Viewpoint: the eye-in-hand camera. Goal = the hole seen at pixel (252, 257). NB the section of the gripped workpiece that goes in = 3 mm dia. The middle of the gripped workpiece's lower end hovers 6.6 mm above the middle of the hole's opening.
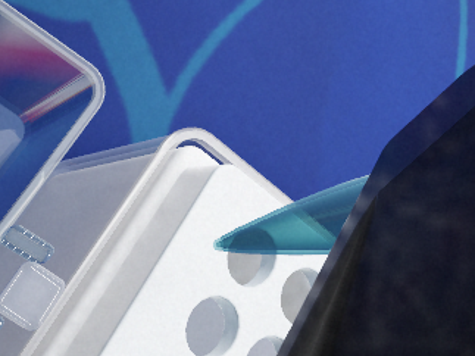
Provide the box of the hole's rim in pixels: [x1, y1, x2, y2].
[228, 228, 276, 287]

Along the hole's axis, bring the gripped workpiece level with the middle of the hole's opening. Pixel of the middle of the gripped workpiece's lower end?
x=192, y=245

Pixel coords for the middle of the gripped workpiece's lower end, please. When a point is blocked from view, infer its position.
x=218, y=244

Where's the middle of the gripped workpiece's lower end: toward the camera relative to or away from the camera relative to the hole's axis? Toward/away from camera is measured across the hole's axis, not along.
Toward

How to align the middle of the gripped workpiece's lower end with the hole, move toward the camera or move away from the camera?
Away

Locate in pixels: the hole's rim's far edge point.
x=276, y=256

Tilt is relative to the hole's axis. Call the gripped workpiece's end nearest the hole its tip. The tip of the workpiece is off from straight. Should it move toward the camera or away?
toward

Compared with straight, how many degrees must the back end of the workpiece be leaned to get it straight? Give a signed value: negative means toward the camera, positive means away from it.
+13°

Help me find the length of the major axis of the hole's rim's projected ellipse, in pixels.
59 px

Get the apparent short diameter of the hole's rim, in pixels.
47 px

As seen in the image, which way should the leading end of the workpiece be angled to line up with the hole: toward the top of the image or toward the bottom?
top

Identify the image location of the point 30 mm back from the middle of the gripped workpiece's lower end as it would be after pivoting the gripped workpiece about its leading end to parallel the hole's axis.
x=366, y=240

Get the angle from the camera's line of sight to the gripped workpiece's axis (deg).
18 degrees
